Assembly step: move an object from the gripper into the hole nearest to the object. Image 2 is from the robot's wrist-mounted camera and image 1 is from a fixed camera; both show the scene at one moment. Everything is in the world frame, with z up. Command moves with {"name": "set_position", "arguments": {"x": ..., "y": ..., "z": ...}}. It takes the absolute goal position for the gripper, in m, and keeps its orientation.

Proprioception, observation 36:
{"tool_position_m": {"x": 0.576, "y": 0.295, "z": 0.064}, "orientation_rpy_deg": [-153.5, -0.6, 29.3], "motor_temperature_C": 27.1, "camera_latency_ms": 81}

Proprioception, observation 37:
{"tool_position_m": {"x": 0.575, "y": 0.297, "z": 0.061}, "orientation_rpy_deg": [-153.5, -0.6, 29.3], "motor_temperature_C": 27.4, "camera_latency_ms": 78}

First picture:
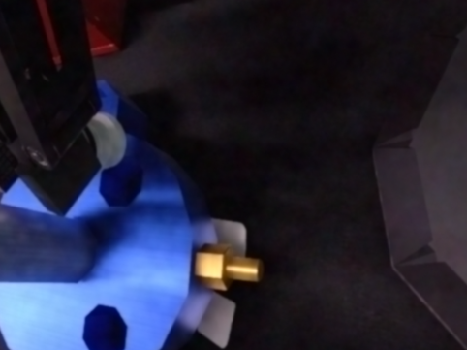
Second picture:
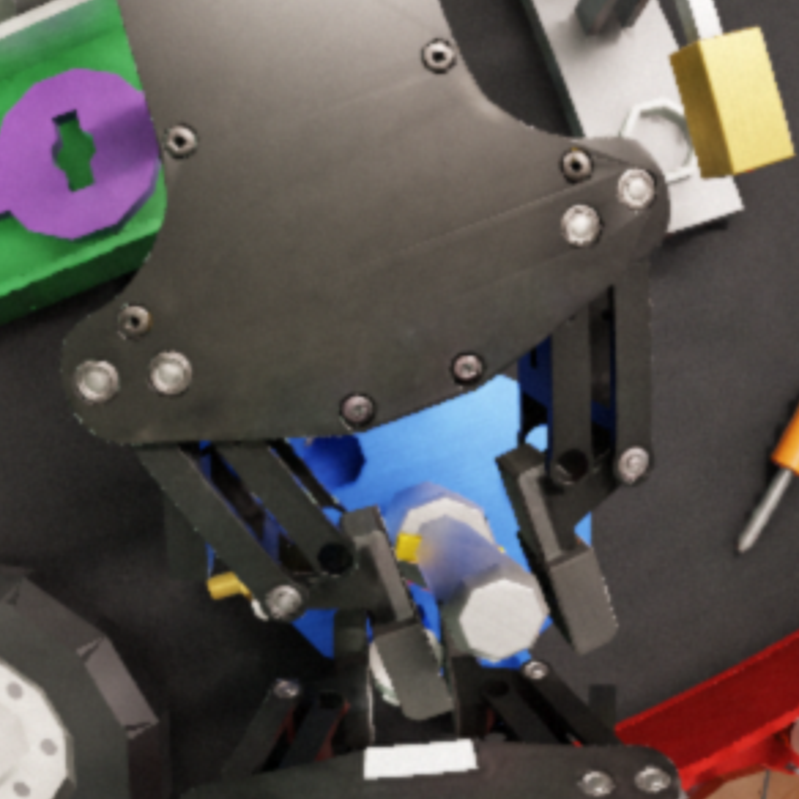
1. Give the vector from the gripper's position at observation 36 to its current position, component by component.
{"x": -0.001, "y": 0.002, "z": -0.003}
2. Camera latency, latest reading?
78 ms
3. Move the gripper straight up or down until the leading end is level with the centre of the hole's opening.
{"name": "set_position", "arguments": {"x": 0.575, "y": 0.297, "z": 0.048}}
